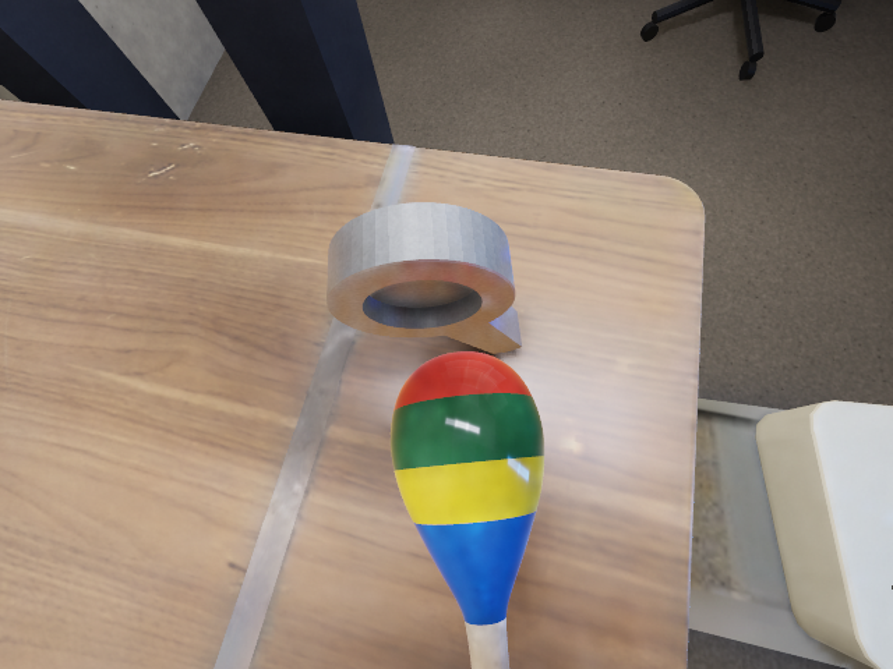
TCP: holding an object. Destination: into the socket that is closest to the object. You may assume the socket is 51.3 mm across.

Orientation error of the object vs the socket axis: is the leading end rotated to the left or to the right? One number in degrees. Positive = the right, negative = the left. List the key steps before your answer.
Leading end at (457,355)
50 mm back along its center line: (471,489)
If it were straight, that would be at (469,489)
The difference has a component of 2.8 px to the right
At about 2.78 px/mm, that's 2.8 / 2.78 = 1.0 mm
Its tail end leans asin(1.0 / 50) = 1° that way, so its leading end points to the left
Answer: -1
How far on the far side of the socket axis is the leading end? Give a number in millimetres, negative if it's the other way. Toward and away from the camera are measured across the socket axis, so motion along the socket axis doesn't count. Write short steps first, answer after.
Leading end at (457,355), socket at (422,307)
Gap along the axis ≈ 24.3 mm
Pushed straight in, it lands at (453,300)
Its miss has a component of 5.1 px nearer to the camera
Scale that way ≈ 0.95 px/mm
Offset = 5.1 / 0.95 = 5.4 mm
Answer: -5.4
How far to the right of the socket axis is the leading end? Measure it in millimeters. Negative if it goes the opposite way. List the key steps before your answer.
Leading end at (457,355), socket at (422,307)
Gap along the axis ≈ 24.3 mm
Pushed straight in, it lands at (453,300)
Its miss has a component of 30.6 px to the right
Scale that way ≈ 2.35 px/mm
Offset = 30.6 / 2.35 = 13.0 mm
Answer: +13.0
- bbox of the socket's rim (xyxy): [362, 280, 482, 328]
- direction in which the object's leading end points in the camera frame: [-0.09, -0.94, 0.32]
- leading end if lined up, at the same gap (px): (426,361)
